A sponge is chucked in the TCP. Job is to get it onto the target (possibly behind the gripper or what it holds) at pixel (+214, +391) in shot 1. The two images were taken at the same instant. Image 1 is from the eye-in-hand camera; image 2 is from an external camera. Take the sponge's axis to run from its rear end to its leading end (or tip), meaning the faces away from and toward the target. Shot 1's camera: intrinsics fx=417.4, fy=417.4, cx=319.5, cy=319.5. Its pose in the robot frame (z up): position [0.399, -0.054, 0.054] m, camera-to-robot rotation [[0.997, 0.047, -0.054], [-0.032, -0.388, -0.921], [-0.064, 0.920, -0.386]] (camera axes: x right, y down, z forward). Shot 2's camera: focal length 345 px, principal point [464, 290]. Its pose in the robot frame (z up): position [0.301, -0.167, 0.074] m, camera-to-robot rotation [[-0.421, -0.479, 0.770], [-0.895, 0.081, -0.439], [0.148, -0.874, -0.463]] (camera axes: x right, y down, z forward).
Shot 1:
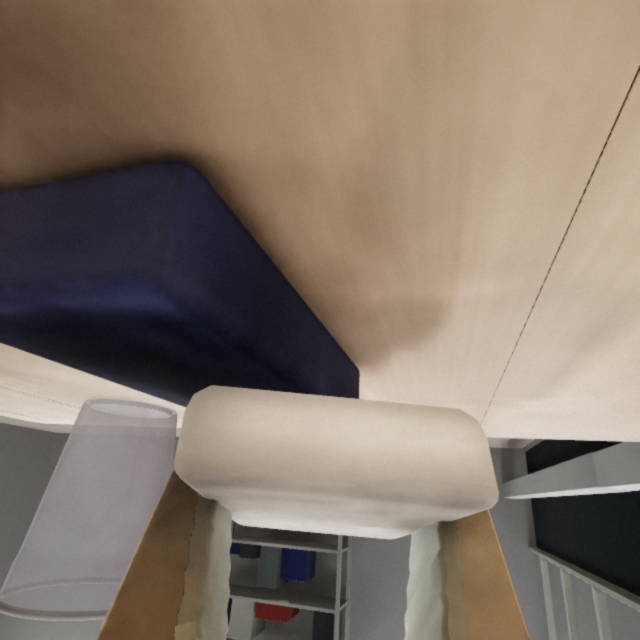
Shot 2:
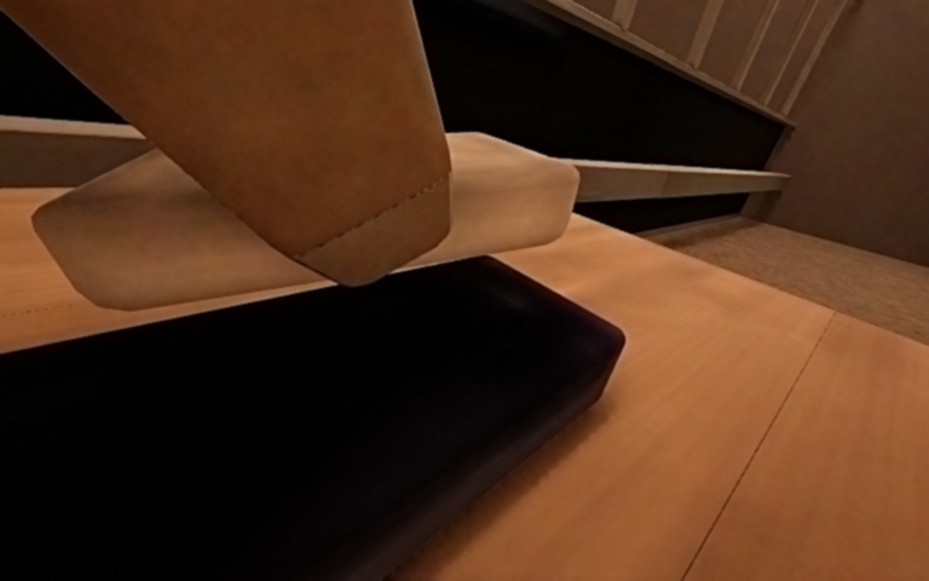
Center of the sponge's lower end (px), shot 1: [325, 446]
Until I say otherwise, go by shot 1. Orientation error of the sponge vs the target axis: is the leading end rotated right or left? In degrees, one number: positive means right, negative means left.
2
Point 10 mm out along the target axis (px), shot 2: [364, 307]
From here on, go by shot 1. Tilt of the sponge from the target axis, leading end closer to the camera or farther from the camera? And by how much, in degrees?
8 degrees farther
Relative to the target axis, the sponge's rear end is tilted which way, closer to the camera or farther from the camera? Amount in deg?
8 degrees closer
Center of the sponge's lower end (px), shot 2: [363, 230]
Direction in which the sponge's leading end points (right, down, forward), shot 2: [-0.02, 0.85, 0.53]
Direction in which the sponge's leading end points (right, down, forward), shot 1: [0.08, -0.85, 0.52]
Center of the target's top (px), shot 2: [364, 347]
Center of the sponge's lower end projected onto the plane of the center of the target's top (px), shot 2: [362, 273]
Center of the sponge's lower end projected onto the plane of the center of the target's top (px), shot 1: [327, 401]
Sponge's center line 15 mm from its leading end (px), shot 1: [321, 499]
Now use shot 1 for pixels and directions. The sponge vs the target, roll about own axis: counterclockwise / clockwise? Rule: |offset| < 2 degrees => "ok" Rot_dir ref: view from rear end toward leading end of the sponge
Clockwise
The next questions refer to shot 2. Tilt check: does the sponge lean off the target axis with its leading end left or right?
Right
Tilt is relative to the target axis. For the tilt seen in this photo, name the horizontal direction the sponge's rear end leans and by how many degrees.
Left, 8°
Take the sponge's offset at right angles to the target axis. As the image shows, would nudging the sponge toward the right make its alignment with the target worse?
No
